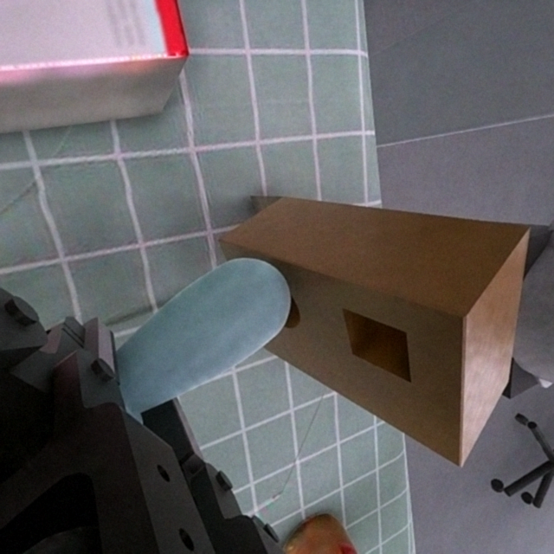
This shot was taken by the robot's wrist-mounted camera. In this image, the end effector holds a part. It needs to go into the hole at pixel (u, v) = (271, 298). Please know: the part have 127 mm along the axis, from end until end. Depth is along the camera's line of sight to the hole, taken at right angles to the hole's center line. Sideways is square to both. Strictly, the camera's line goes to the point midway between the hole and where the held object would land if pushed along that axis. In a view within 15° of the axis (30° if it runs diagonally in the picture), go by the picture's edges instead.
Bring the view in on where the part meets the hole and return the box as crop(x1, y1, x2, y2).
crop(140, 140, 470, 470)
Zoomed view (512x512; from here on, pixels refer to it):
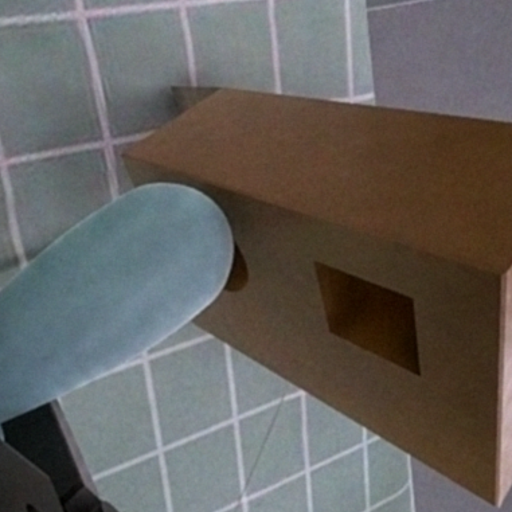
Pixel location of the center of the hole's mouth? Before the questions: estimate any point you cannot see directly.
(203, 245)
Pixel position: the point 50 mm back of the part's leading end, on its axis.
(27, 346)
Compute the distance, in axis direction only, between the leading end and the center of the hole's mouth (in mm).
2 mm
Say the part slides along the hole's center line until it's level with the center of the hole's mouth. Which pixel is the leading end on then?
(221, 209)
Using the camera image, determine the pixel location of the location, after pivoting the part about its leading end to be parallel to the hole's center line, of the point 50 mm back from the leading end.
(37, 359)
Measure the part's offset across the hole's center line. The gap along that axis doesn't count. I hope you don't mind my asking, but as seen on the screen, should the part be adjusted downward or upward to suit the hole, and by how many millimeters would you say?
Downward, 4 mm
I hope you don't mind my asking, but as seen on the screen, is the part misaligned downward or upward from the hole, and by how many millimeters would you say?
Upward, 4 mm
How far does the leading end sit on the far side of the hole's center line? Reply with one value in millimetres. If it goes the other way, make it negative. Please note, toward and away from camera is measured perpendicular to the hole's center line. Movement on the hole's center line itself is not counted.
-21
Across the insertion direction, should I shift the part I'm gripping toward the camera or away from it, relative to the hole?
I should shift it away from the camera.
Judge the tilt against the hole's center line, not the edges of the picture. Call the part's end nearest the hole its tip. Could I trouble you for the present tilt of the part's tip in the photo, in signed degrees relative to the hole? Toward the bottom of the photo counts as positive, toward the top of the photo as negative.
+3.7°
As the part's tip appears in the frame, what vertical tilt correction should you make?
Tip tilted up
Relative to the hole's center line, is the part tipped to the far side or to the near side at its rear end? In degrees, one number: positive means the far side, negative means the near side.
5.8
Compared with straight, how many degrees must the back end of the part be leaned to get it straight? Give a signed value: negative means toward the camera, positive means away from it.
-5.8°
